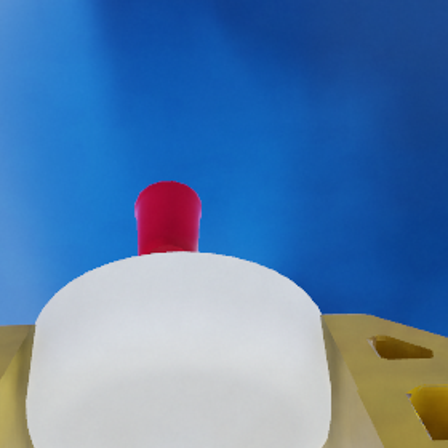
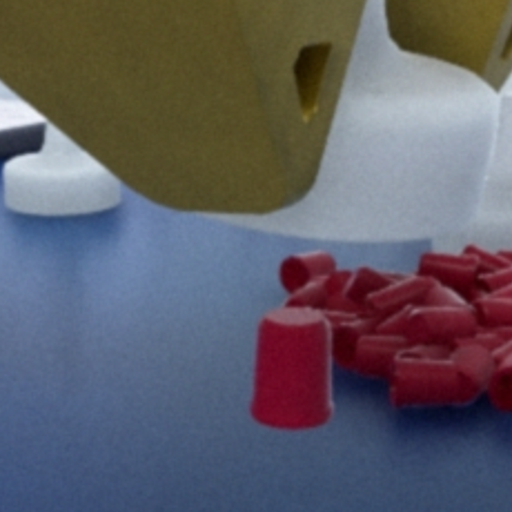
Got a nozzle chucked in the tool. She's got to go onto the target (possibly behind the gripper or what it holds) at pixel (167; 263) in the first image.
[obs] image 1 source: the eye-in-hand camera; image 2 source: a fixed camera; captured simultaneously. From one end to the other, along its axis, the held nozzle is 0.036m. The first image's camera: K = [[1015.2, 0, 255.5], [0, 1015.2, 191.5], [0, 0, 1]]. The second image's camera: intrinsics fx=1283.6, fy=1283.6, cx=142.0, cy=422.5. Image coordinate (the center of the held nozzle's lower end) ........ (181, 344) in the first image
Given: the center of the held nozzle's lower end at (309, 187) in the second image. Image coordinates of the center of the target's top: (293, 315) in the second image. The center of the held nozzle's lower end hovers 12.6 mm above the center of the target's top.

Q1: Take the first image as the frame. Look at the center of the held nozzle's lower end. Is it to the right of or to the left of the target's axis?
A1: right
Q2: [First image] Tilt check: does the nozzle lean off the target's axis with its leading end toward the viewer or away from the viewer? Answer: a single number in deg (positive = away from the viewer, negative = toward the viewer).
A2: -7
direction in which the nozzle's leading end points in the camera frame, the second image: [-0.08, 0.89, 0.45]
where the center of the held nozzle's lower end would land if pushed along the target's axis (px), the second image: (305, 312)
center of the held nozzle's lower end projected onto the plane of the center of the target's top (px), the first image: (180, 265)
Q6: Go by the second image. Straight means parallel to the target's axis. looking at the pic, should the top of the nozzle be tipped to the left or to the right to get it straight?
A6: left
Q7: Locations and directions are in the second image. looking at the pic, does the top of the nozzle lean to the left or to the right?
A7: right
